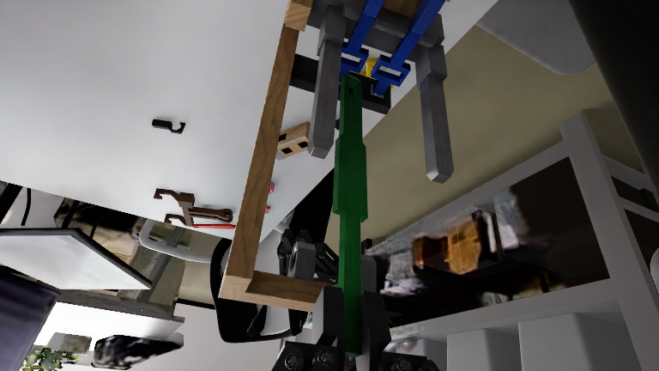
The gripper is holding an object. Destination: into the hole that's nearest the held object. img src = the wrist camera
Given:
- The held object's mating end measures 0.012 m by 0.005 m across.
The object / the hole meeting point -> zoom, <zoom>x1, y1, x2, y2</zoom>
<zoom>300, 30, 410, 140</zoom>
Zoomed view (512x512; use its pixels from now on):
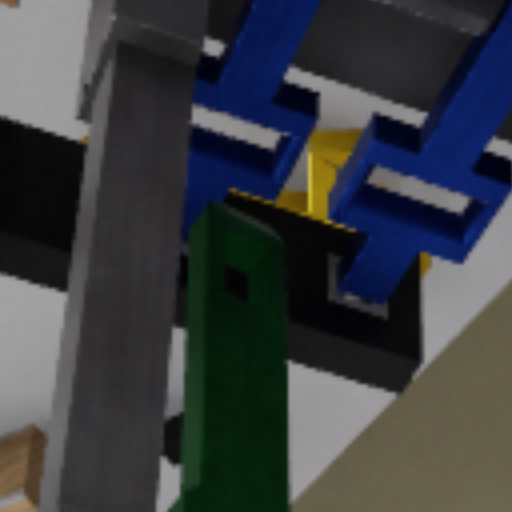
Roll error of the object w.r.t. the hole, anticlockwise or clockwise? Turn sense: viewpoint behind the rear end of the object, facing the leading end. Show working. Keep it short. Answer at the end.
Across its leading end, its midline runs from (204,201) to (269,234)
Matched to the hole, that would run from (201,206) to (272,229)
So it's rolled about 10° clockwise
Final answer: clockwise
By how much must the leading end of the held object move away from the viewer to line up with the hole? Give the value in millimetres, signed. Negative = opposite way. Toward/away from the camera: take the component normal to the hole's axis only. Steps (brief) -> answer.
Leading end at (237,218), hole at (223,139)
Gap along the axis ≈ 18.2 mm
Pushed straight in, it lands at (243,127)
Its miss has a component of 12.4 px toward the viewer
Scale that way ≈ 5.93 px/mm
Offset = 12.4 / 5.93 = 2.1 mm
Final answer: 2.1
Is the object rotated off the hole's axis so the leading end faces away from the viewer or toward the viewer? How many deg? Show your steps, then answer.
If it were straight, the object would be seen about 41° from end-on
It's seen about 36° from end-on
Its rear end leans 41 - 36 = 5° toward the viewer, so its leading end points away from the viewer
Final answer: away, 5°
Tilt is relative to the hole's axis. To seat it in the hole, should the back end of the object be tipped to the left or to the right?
left
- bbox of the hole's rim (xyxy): [155, 99, 292, 177]
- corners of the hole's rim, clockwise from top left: (172,99), (292,139), (273,177), (155,138)
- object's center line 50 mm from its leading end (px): (235,483)
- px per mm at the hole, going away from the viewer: 5.9
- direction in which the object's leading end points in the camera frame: [0.04, -0.79, 0.61]
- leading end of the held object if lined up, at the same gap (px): (217,229)
